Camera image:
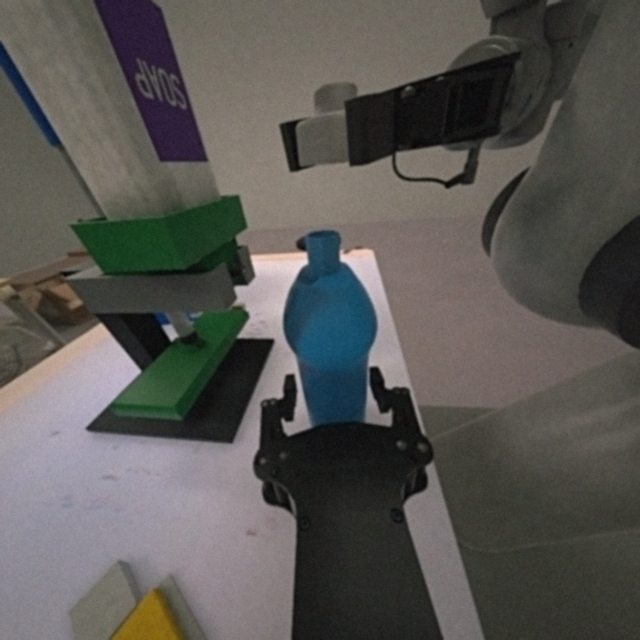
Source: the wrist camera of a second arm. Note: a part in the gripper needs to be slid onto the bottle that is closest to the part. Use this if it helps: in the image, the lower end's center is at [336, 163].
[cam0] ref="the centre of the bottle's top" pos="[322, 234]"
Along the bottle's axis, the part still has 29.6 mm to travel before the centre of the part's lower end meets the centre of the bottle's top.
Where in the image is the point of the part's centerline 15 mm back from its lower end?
[335, 118]
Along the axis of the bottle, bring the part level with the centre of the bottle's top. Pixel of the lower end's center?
[339, 231]
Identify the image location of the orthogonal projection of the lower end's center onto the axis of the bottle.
[316, 165]
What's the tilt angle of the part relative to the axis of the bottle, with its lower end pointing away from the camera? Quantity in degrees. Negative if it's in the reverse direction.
0
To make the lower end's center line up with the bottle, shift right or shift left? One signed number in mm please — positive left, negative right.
9.1
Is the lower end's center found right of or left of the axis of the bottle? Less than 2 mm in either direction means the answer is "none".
Right
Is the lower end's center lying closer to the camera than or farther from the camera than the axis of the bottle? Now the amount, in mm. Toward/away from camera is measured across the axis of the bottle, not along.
2.1 mm farther
